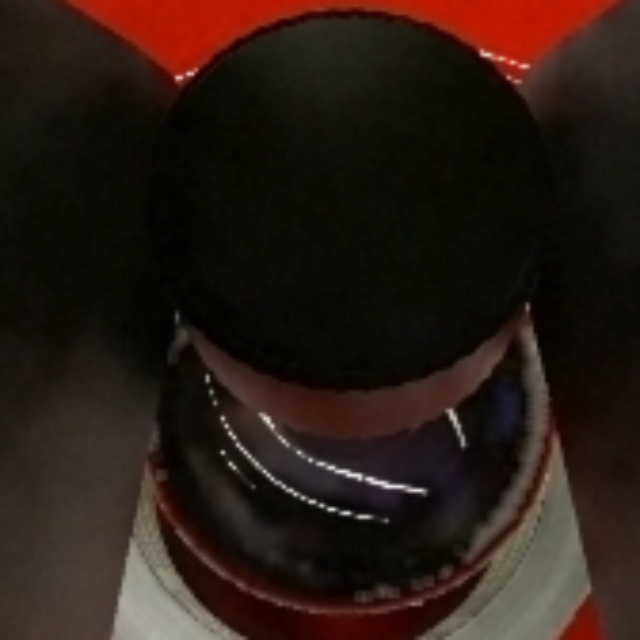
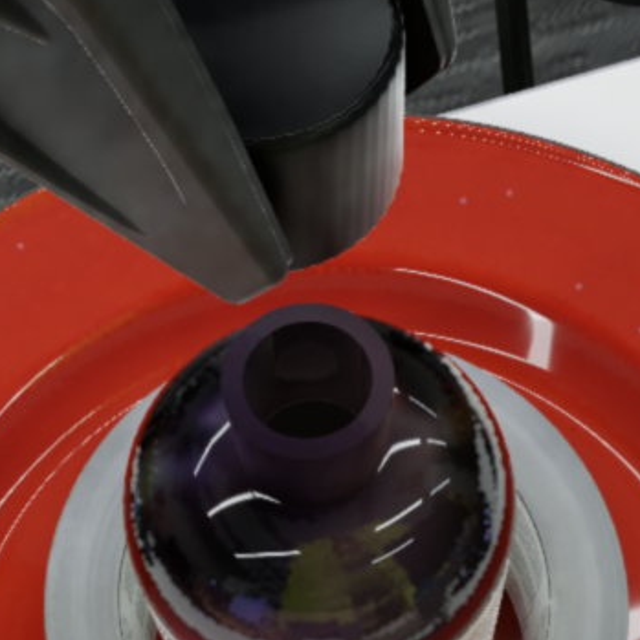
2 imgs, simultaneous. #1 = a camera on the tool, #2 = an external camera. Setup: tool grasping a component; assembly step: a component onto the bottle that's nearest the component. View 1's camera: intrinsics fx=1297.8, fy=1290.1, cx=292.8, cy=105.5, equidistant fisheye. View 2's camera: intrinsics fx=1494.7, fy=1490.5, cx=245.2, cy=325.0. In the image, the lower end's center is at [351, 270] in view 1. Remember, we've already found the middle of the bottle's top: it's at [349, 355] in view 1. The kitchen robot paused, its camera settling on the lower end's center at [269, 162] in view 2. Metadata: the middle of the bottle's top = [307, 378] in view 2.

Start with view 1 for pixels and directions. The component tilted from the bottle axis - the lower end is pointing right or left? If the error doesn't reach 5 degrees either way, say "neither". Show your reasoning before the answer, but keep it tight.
Lower end at [351, 270]
20 mm back along its center line: [351, 183]
If it were straight, that would be at [355, 185]
The difference has a component of 4.0 px left
At about 15.93 px/mm, that's 4.0 / 15.93 = 0.3 mm
Its tail end leans asin(0.3 / 20) = 1° that way, so its lower end points right
So: neither
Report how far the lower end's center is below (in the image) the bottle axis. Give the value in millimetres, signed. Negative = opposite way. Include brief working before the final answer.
Lower end at [351, 270], bottle at [349, 355]
Gap along the axis ≈ 45.6 mm
Pushed straight on, it lands at [346, 379]
Its miss has a component of 23.9 px down in the image
Scale that way ≈ 8.71 px/mm
Offset = 23.9 / 8.71 = 2.7 mm
So: 2.7
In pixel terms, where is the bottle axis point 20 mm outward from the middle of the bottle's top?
[351, 313]
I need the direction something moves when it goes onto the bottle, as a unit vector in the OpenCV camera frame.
[0.03, 0.39, 0.92]
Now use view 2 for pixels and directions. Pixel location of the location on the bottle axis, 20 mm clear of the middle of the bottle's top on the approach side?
[300, 301]
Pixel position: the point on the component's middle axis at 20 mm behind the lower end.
[258, 33]
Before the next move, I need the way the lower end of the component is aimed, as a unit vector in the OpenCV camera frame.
[0.06, 0.48, 0.87]
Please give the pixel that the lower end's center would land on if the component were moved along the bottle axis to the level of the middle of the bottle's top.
[290, 366]
